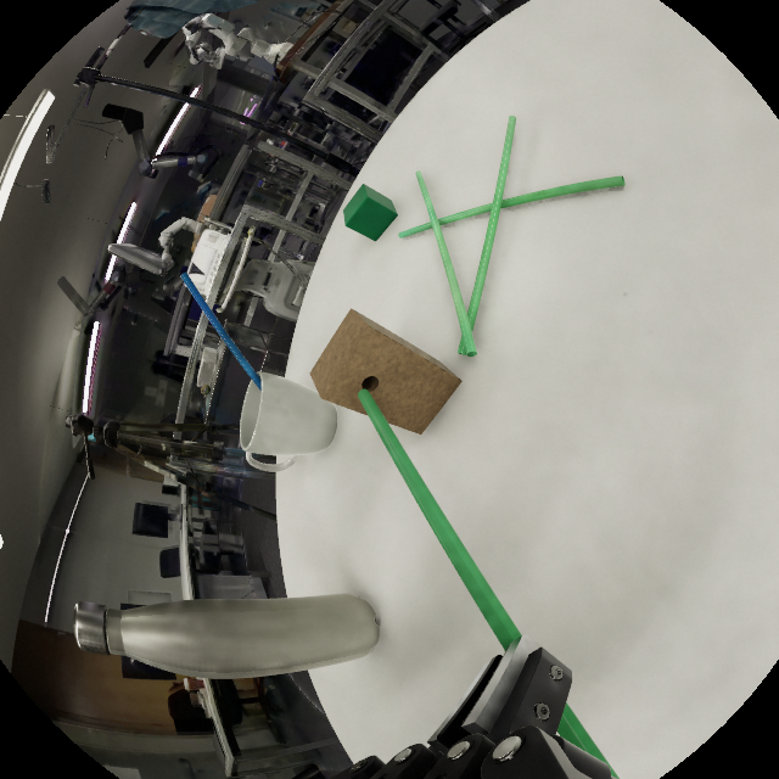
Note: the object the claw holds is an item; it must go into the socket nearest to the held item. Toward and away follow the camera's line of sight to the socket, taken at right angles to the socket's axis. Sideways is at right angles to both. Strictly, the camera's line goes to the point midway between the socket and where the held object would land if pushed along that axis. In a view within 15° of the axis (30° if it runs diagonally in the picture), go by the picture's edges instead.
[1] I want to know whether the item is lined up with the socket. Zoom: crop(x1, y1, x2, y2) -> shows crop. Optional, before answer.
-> crop(300, 320, 430, 450)
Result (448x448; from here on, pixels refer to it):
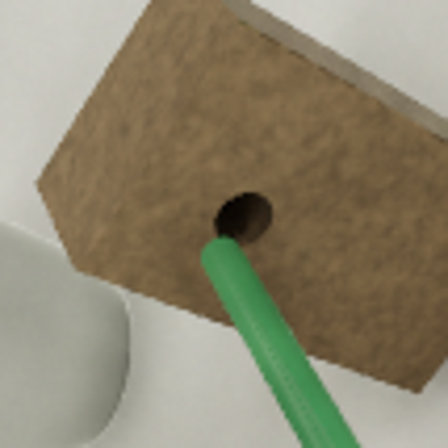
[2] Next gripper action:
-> Tilt the item's back end 2° right and 2° away from the camera, pivoting on its leading end. Shift the item 7 mm right and 4 mm away from the camera. Then guide it straight in.
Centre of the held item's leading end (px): (220, 255)
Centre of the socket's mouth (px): (244, 219)
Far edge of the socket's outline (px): (257, 239)
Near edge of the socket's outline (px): (230, 198)
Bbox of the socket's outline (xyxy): [214, 192, 273, 246]
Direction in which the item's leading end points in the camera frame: [-0.37, -0.52, 0.78]
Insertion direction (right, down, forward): [-0.41, -0.52, 0.75]
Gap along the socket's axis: 9 mm
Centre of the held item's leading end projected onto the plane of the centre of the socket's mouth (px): (202, 228)
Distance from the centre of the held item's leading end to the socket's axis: 8 mm
